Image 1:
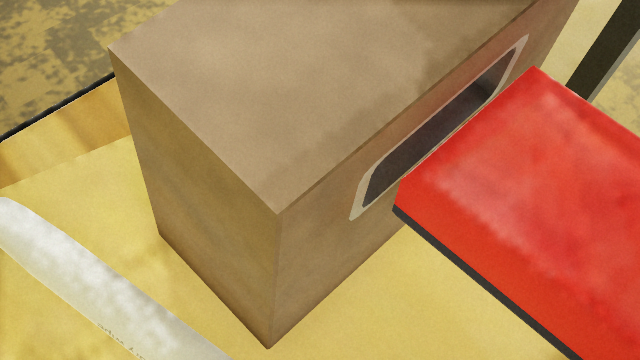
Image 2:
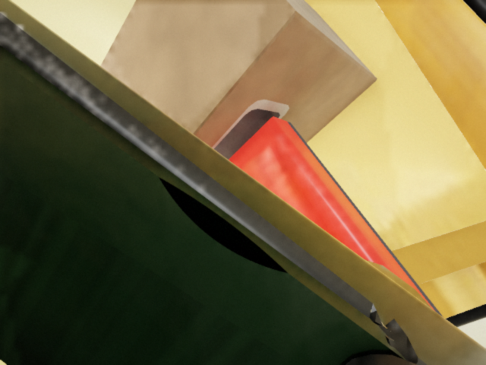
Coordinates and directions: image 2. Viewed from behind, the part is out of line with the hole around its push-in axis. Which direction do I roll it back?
Counterclockwise

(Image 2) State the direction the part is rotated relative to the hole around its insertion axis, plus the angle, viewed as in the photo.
clockwise, 3°

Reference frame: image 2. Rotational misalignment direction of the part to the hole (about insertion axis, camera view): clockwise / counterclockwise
clockwise

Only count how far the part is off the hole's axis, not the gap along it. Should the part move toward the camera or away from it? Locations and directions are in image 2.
away

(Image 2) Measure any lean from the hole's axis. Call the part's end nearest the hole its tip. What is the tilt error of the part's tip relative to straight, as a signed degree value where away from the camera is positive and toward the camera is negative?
+4°

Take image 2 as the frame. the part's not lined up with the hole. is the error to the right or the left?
to the right

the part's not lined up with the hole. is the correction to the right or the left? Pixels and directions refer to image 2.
to the left

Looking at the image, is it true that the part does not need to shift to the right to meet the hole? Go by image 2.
Yes
